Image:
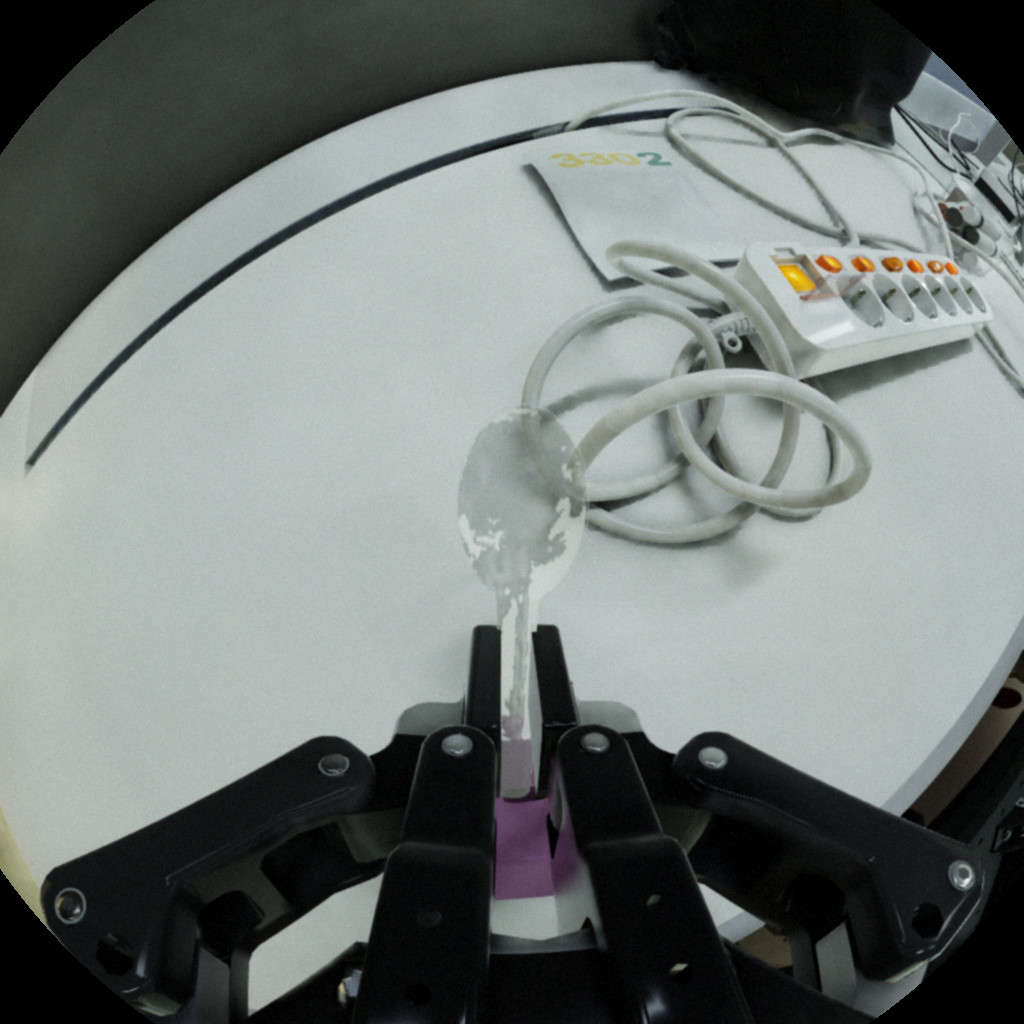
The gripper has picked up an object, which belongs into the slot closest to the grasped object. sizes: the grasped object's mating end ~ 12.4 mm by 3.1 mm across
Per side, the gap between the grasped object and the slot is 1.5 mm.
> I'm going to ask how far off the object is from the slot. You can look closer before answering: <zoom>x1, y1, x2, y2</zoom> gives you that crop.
<zoom>440, 700, 580, 840</zoom>
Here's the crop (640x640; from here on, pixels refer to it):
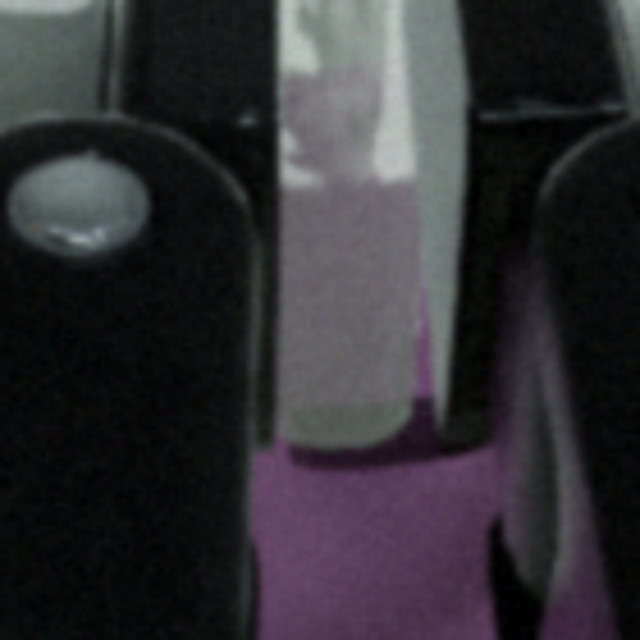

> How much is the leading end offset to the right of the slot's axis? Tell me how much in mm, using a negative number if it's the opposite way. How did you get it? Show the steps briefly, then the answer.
Leading end at [320, 437], slot at [394, 432]
Gap along the axis ≈ 0.5 mm
Pushed straight in, it lands at [322, 441]
Its miss has a component of 71.5 px left
Scale that way ≈ 13.9 px/mm
Offset = 71.5 / 13.9 = 5.1 mm
Answer: -5.1

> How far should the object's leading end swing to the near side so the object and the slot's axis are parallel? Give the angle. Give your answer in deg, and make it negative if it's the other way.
+4

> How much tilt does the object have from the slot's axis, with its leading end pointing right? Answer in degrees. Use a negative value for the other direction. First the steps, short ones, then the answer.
Leading end at [320, 437]
30 mm back along its center line: [333, 174]
If it were straight, that would be at [221, 178]
The difference has a component of 107.0 px right
At about 16.0 px/mm, that's 107.0 / 16.0 = 6.7 mm
Its back end leans asin(6.7 / 30) = 13° that way, so its leading end points left
Answer: -13
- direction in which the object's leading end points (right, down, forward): [-0.03, 0.95, 0.30]
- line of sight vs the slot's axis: 36 deg
